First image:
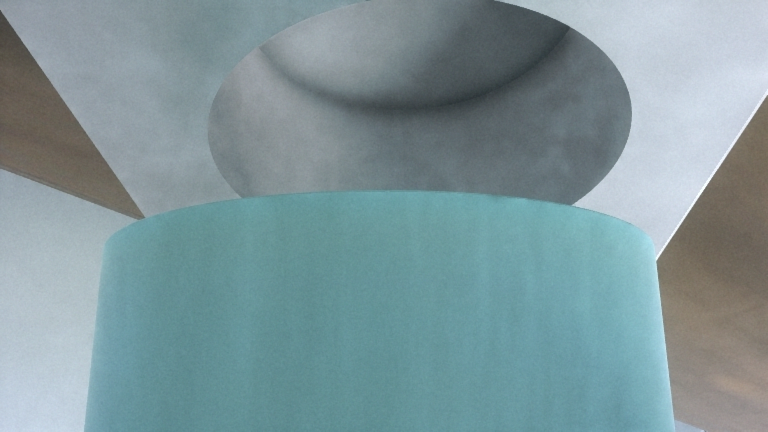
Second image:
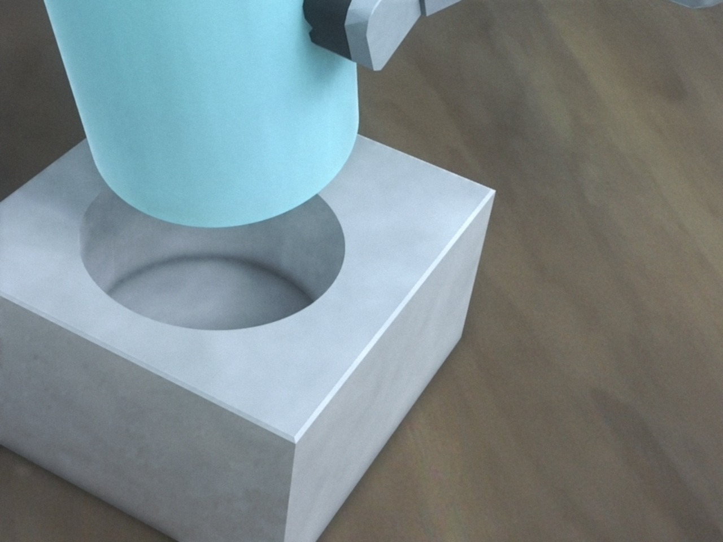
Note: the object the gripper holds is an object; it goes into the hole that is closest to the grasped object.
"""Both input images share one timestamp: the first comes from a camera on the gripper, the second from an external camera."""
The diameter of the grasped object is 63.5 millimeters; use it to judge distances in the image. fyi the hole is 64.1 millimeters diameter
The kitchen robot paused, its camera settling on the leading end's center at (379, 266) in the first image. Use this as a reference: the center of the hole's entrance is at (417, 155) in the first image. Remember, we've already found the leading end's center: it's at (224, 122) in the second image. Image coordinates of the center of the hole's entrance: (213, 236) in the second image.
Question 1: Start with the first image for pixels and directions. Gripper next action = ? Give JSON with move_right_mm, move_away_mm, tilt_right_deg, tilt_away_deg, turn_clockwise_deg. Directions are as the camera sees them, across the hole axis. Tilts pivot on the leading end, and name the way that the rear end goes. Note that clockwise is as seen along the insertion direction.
{"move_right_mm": 5.8, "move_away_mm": 11.7, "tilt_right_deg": 1, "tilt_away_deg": -15, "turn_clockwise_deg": 0}
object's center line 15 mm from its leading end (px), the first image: (380, 391)
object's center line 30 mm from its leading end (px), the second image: (208, 28)
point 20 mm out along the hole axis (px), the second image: (216, 171)
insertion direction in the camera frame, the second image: [-0.11, 0.74, 0.66]
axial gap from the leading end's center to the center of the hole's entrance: 24.8 mm
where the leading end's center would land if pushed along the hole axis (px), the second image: (220, 203)
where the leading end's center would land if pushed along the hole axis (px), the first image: (377, 108)
